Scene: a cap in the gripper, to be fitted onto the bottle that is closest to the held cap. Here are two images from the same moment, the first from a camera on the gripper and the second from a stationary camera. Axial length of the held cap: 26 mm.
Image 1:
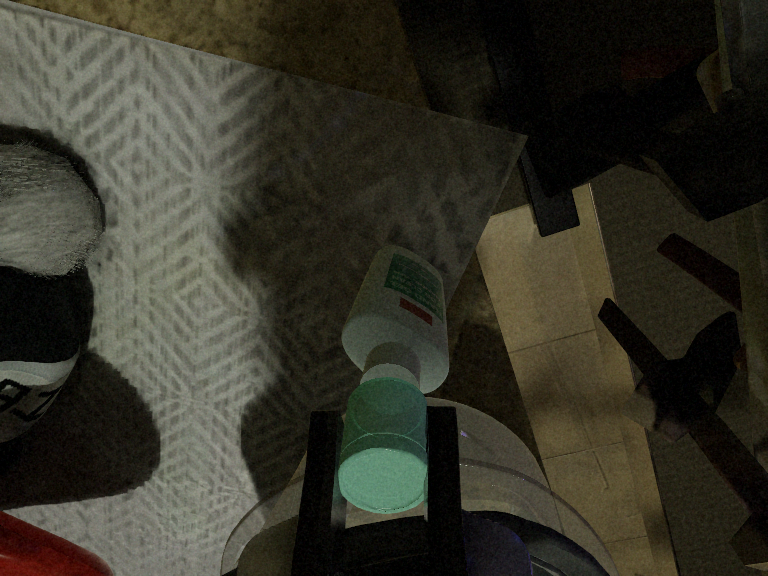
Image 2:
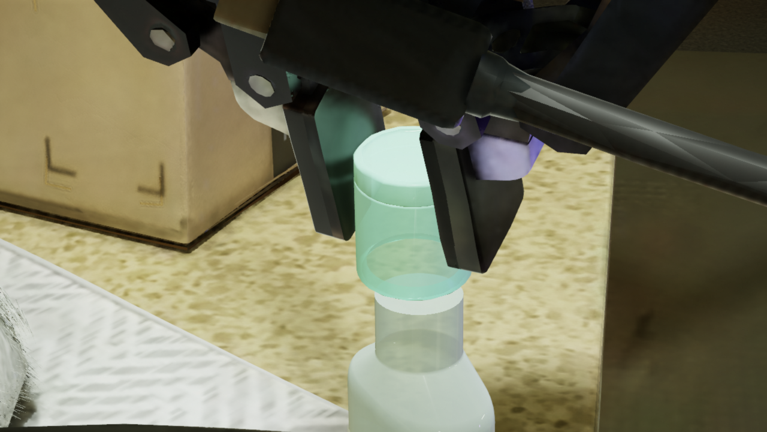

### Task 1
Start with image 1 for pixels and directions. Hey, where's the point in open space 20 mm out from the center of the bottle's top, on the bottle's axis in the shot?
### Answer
[382, 434]

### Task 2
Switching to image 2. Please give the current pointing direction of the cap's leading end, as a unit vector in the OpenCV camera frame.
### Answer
[0.02, 0.85, 0.53]

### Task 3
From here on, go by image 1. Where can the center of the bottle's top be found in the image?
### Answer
[389, 389]

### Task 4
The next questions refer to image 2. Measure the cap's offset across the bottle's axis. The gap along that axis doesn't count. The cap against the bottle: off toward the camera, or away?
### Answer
toward the camera

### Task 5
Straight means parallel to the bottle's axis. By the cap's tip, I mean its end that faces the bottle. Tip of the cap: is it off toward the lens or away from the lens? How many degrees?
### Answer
Away from the lens, 7°

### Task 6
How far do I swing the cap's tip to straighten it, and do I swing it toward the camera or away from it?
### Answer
7°, toward the camera

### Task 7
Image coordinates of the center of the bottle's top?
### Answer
[418, 293]

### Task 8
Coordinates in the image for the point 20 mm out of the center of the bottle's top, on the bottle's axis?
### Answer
[418, 200]

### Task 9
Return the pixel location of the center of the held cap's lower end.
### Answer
[414, 268]

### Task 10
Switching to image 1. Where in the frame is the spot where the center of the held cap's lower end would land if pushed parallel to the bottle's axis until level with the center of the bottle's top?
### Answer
[389, 394]

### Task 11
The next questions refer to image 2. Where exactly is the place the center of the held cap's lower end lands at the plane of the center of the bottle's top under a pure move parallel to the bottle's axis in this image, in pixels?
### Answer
[414, 297]

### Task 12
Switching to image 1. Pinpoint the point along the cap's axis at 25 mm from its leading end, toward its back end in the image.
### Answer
[384, 481]

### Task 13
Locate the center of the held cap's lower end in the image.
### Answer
[387, 407]

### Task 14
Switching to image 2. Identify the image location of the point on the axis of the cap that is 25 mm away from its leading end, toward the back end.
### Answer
[413, 156]

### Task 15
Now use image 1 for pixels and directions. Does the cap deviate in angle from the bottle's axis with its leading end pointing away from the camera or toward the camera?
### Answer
Toward
